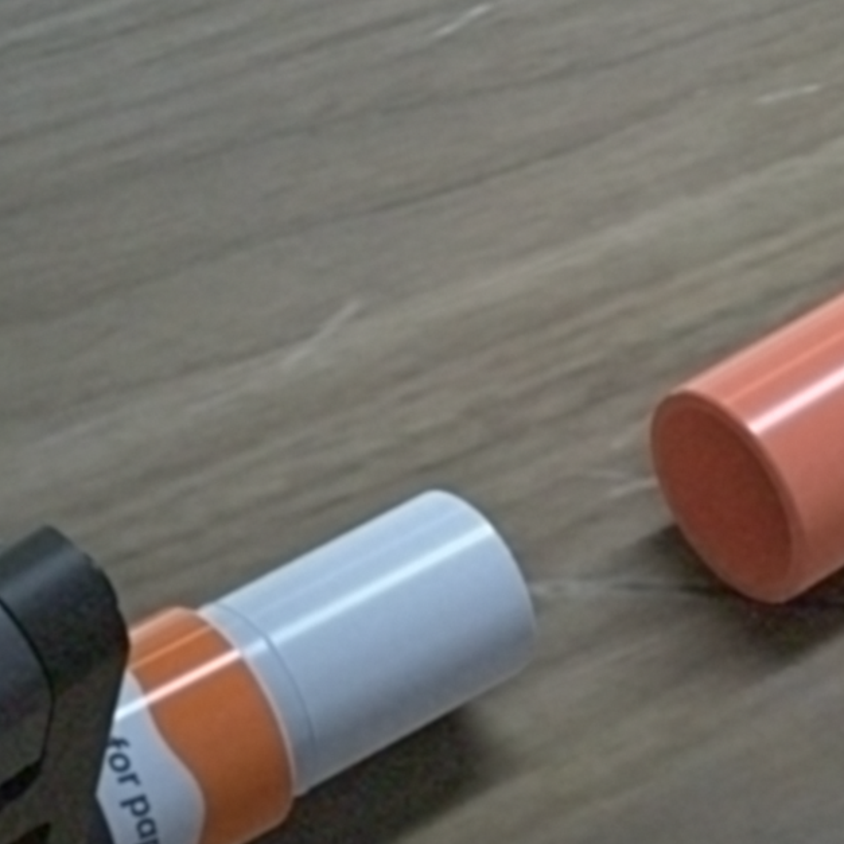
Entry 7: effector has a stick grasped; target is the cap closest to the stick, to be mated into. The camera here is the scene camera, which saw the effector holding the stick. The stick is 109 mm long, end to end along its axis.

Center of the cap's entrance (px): (725, 497)
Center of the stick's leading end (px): (472, 582)
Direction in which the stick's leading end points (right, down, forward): [0.75, -0.38, 0.54]
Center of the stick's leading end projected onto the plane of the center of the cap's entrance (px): (692, 453)
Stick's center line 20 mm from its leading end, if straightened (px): (316, 673)
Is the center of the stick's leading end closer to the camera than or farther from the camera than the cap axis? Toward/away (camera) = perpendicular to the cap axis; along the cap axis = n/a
Farther
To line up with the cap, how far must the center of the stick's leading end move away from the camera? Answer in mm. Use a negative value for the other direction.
-1.3
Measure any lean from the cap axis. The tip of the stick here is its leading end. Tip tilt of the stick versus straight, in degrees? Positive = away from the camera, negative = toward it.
+2°
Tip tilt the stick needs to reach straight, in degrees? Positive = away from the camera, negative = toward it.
-2°
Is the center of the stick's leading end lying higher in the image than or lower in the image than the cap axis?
Higher
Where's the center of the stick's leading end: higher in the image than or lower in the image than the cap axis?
Higher
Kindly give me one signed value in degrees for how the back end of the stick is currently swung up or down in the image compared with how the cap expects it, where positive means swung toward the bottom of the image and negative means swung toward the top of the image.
-2°
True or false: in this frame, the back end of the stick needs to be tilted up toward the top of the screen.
False
